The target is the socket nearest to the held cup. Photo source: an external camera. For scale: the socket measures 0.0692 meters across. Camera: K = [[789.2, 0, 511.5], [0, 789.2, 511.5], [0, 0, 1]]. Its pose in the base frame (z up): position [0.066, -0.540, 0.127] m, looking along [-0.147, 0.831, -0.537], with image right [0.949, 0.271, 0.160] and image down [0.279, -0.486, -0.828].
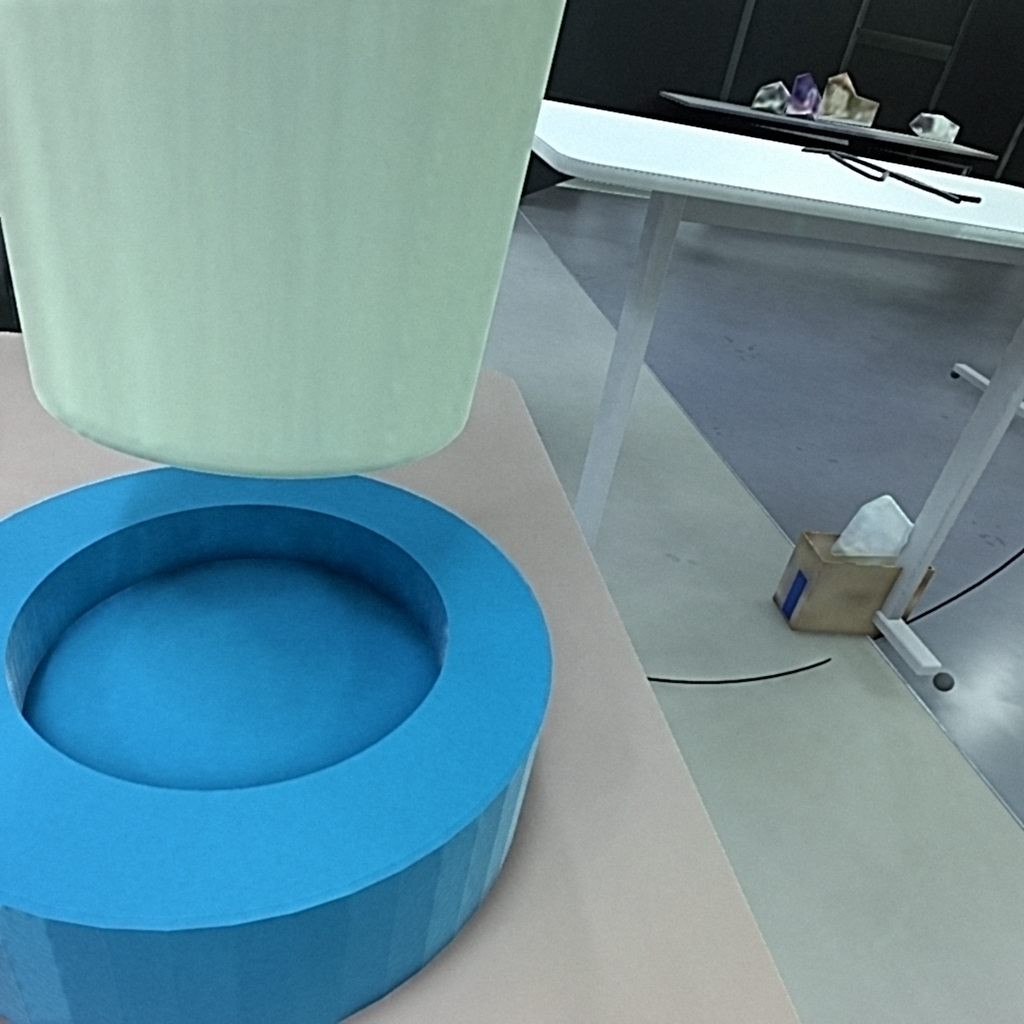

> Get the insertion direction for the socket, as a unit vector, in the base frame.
[0.00, 0.00, -1.00]

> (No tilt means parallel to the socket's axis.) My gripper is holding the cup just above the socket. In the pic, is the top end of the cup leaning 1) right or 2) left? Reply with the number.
1

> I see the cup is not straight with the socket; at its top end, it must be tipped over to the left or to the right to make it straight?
It must be tipped to the left.

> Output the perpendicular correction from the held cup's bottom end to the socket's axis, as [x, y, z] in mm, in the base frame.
[5.4, -17.1, 0.0]

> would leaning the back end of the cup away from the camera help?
no

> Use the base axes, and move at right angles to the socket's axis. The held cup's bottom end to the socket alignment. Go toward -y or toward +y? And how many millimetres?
-y, 17 mm

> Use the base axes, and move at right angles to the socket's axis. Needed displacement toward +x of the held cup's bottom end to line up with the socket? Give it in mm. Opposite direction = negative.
5

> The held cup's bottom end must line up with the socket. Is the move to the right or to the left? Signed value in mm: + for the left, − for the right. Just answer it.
4

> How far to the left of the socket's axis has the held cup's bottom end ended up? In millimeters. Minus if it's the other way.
-4

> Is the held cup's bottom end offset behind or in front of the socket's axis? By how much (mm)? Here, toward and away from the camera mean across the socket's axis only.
behind, 17 mm

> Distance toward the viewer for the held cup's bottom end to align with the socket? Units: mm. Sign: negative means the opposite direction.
17

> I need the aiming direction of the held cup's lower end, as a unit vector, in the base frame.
[0.02, -0.11, -0.99]

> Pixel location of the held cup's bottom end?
(268, 396)

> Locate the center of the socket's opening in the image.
(245, 617)

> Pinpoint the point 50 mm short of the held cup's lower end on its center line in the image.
(279, 53)

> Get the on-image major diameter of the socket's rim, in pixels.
444 px

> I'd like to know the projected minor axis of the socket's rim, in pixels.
282 px

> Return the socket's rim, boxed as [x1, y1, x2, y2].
[5, 504, 447, 789]

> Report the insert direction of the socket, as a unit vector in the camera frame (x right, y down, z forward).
[-0.16, 0.83, 0.54]

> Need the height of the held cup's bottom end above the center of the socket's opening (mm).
33 mm

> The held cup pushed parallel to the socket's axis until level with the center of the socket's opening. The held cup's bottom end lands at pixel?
(269, 554)

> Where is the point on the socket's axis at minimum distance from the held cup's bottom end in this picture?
(240, 449)
